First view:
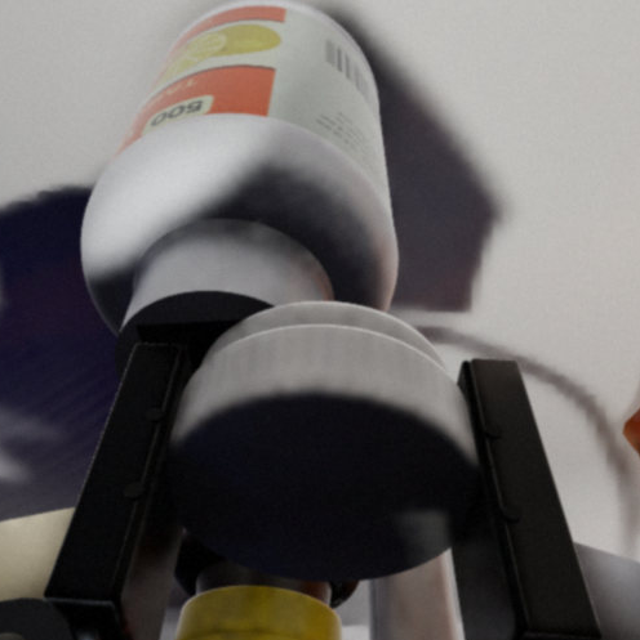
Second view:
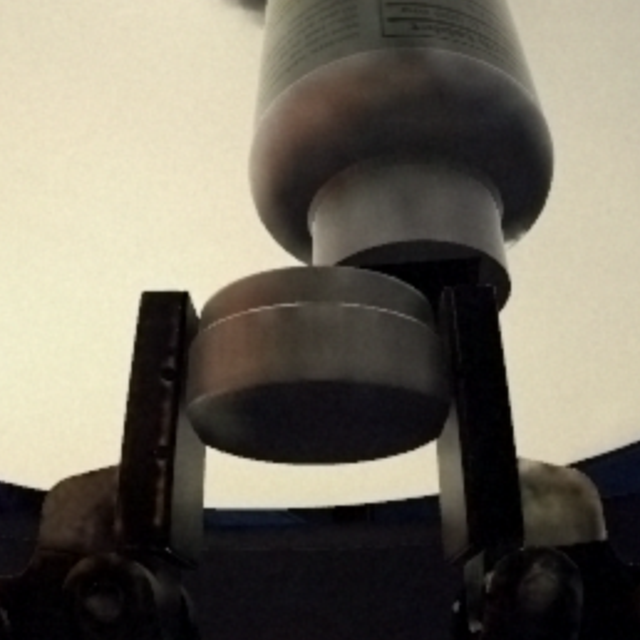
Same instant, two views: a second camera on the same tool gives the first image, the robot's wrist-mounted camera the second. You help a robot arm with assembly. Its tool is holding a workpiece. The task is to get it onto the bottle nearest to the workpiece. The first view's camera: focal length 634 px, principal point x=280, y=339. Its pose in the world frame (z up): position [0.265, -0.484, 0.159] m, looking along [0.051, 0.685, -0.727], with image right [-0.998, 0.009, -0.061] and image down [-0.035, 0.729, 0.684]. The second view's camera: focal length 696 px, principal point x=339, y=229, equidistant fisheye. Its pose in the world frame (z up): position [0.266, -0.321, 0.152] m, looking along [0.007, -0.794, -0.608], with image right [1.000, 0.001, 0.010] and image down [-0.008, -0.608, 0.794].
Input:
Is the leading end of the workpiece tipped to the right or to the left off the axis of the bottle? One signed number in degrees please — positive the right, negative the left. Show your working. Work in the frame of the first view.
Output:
Leading end at x=322, y=402
10 mm back along its center line: x=320, y=457
If it were straight, that would be at x=321, y=460
The difference has a component of 1.5 px to the left
At about 7.62 px/mm, that's 1.5 / 7.62 = 0.2 mm
Its back end leans asin(0.2 / 10) = 1° that way, so its leading end points to the right
Final answer: +1
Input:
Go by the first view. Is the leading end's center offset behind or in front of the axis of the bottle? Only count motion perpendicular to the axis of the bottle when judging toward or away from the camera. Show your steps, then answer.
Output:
The first view: leading end at x=322, y=402, bottle at x=220, y=373
The second view: leading end at x=316, y=326, bottle at x=412, y=299
Let g be the gap along the axis, d the offset away from the first view's camera, and s the offset to the right in the first view
s ≈ 15.2 mm
In the first view it looks 1.6 mm out along the axis: 0.73 g + 0.68 d - 0.07 s = 1.6
In the second view it looks 3.0 mm out along the axis: 0.85 g - 0.51 d - 0.11 s = 3.0
Solving: g = 4.8 mm, d = -1.2 mm
Final answer: in front
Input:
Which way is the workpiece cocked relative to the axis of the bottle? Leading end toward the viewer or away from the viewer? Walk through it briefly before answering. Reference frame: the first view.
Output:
Leading end at x=322, y=402
10 mm back along its center line: x=320, y=457
If it were straight, that would be at x=321, y=460
The difference has a component of 2.2 px toward the viewer
At about 4.61 px/mm, that's 2.2 / 4.61 = 0.5 mm
Its back end leans asin(0.5 / 10) = 3° that way, so its leading end points away from the viewer
Final answer: away
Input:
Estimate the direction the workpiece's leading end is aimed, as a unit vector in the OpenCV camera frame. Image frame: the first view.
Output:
[0.08, -0.65, 0.76]
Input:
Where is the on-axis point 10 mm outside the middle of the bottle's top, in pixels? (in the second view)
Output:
x=416, y=355
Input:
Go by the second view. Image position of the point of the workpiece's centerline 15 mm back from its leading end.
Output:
x=317, y=418
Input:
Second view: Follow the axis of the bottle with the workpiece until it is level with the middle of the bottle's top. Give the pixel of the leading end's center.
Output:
x=316, y=300
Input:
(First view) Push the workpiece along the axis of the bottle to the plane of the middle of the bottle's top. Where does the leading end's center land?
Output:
x=323, y=378
